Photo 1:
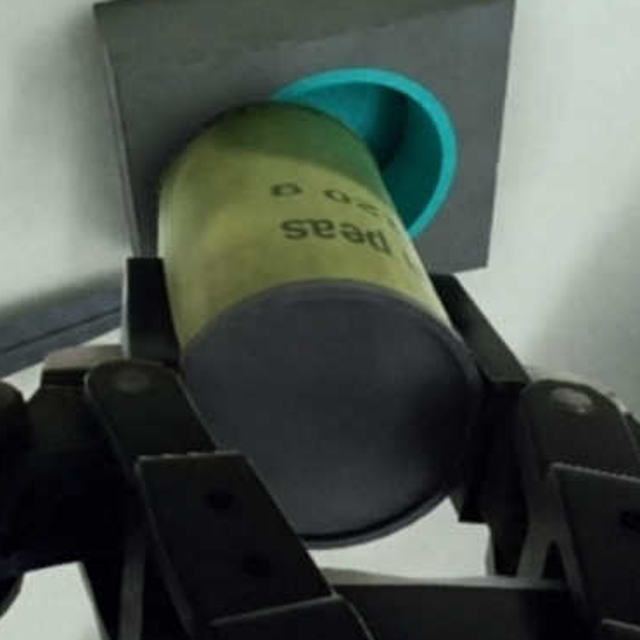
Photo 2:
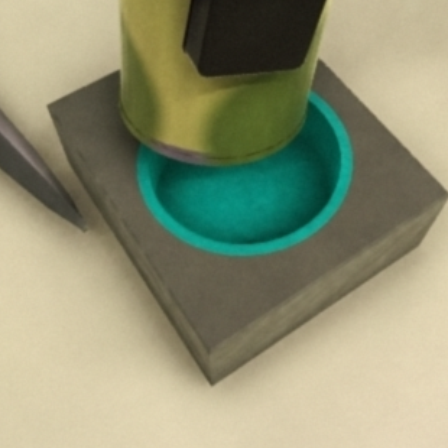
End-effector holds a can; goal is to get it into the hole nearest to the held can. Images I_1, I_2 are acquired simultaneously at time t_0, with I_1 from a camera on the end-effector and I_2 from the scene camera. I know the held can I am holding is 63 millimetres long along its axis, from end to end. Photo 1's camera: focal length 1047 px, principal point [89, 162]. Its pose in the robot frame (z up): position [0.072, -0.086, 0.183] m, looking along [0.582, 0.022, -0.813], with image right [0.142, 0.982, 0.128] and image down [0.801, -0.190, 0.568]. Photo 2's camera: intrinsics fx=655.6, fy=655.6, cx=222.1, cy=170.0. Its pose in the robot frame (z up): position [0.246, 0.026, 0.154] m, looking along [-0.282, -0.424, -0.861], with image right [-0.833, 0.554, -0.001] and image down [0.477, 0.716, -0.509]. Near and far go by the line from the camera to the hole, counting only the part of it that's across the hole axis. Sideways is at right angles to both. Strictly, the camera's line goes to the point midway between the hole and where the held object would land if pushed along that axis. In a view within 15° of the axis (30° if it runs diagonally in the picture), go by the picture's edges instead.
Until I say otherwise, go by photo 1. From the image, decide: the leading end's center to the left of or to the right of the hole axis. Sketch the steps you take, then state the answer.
Leading end at [269, 209], hole at [333, 181]
Gap along the axis ≈ 5.4 mm
Pushed straight in, it lands at [261, 191]
Its miss has a component of 68.6 px to the left
Scale that way ≈ 5.32 px/mm
Offset = 68.6 / 5.32 = 12.9 mm
=> left
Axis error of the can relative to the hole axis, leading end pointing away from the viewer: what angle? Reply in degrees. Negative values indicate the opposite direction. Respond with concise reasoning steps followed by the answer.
If it were straight, the can would be seen about 41° from end-on
It's seen about 29° from end-on
Its rear end leans 41 - 29 = 12° toward the viewer, so its leading end points away from the viewer
=> 12
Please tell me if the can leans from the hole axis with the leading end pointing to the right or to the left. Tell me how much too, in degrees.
right, 4°
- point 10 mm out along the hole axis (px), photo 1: [350, 213]
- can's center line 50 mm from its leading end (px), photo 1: [312, 372]
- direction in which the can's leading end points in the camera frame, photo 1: [0.03, -0.43, 0.90]
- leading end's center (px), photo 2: [214, 98]
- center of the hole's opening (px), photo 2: [244, 156]
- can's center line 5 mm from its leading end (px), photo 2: [215, 81]
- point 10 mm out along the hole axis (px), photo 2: [245, 131]
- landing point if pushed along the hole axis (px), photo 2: [214, 112]
